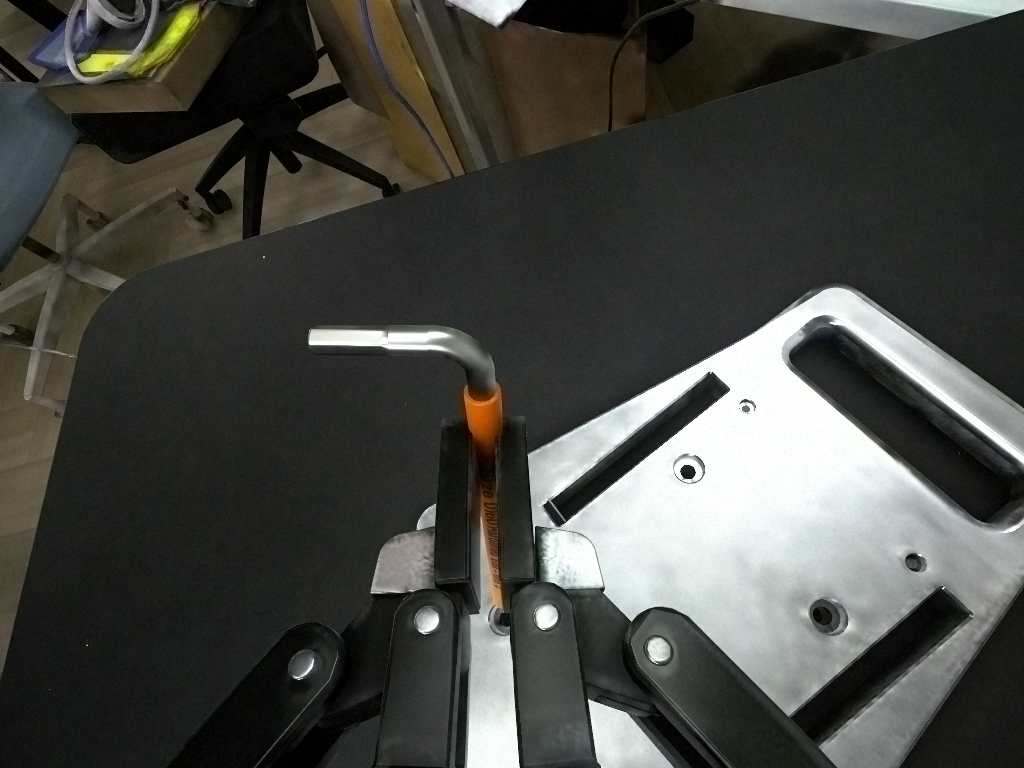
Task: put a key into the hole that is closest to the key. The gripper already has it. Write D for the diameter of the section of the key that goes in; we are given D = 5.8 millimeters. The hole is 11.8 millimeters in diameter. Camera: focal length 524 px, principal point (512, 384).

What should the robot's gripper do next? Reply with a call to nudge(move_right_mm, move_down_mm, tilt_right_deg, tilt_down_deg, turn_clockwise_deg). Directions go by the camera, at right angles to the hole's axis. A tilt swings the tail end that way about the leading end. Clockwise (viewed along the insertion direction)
nudge(-1.0, 4.2, -12, 17, 0)
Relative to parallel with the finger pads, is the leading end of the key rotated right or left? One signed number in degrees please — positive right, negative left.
-1
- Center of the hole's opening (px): (503, 618)
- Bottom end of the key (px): (503, 607)
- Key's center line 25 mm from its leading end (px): (501, 586)
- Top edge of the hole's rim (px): (503, 603)
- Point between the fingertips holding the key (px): (488, 440)
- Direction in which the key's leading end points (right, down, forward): [0.02, 0.64, 0.77]
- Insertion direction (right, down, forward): [0.24, 0.37, 0.90]
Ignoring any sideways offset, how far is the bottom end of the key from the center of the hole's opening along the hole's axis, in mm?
Can't tell exactly when looking along the axis: about 0 to 12 mm. A side view would settle it.
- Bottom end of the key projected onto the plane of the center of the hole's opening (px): (505, 607)
